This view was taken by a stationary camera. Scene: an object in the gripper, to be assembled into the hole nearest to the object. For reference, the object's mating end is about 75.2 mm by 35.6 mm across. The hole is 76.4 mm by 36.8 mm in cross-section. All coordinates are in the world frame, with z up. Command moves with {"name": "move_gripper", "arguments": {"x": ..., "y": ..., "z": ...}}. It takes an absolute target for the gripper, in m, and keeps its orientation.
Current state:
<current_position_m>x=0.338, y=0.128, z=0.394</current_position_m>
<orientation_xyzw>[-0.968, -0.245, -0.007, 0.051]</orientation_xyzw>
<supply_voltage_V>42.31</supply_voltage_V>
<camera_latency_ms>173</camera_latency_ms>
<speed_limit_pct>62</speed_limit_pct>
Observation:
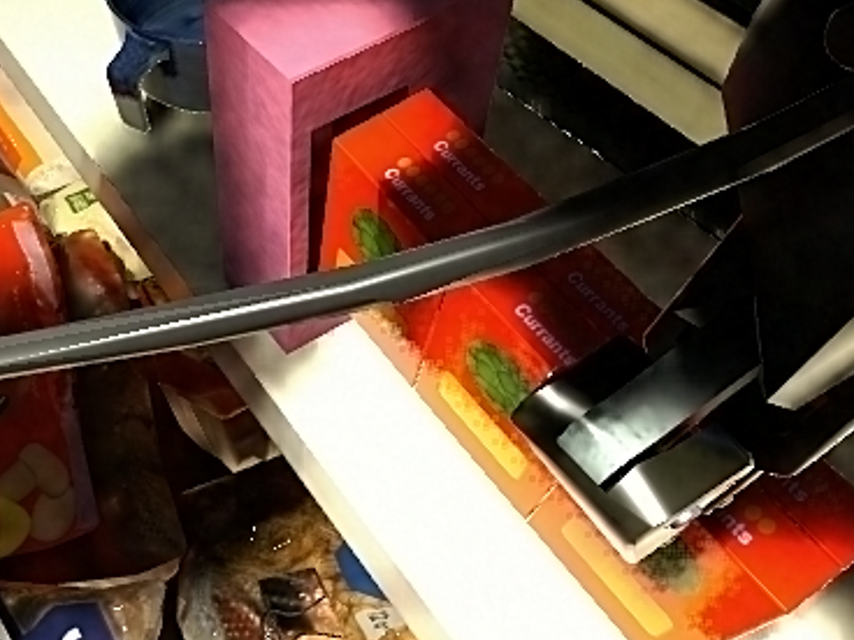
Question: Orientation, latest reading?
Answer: [-0.968, -0.245, -0.007, 0.051]
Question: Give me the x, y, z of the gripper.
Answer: x=0.338, y=0.128, z=0.394
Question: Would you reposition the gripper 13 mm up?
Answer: {"name": "move_gripper", "arguments": {"x": 0.338, "y": 0.128, "z": 0.407}}
